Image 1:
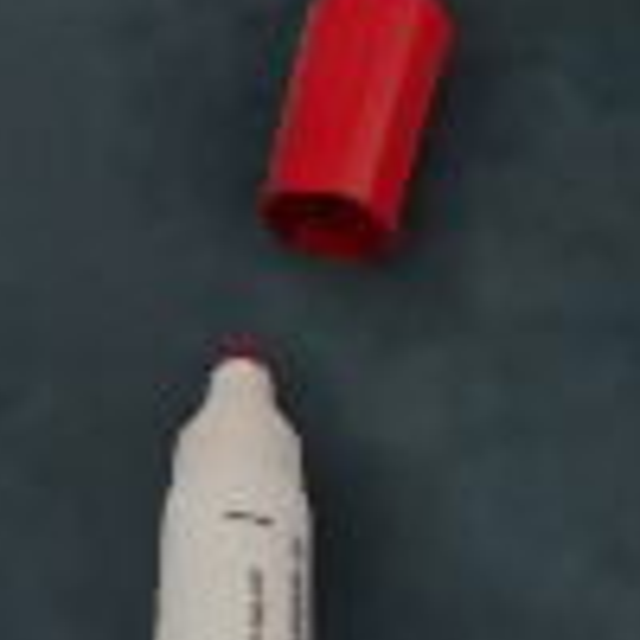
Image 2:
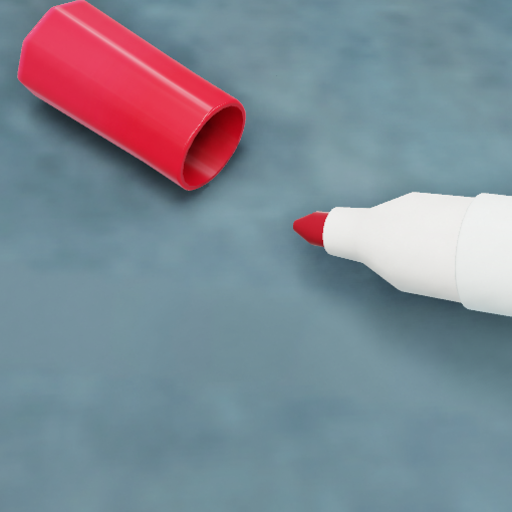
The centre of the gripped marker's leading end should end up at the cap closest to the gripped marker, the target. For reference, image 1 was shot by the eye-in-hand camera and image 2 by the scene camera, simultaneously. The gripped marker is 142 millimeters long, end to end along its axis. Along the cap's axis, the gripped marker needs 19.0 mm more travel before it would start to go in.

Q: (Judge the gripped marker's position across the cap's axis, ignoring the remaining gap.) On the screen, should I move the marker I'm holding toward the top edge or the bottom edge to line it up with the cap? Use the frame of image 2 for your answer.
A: top
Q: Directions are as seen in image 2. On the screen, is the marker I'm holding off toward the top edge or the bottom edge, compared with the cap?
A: bottom
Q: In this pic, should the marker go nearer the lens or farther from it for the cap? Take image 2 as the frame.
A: Farther
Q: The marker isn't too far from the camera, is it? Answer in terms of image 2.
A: No, it isn't.
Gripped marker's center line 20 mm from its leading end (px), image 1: (238, 472)
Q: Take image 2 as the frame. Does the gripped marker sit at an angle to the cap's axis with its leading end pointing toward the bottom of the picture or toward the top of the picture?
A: Down
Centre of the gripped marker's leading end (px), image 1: (241, 347)
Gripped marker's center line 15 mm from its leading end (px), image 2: (395, 239)
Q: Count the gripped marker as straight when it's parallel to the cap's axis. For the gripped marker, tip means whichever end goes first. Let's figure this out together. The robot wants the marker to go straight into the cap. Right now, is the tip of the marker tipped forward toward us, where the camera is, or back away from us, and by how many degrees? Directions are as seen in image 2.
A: Back away from us, 13 degrees.
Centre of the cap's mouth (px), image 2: (213, 146)
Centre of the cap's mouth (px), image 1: (324, 225)
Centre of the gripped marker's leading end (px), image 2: (296, 225)
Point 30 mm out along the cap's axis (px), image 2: (381, 253)
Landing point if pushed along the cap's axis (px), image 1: (280, 205)
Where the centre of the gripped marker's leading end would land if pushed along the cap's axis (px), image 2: (189, 156)
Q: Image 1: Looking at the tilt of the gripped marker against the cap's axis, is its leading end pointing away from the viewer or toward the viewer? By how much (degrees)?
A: 23 degrees away
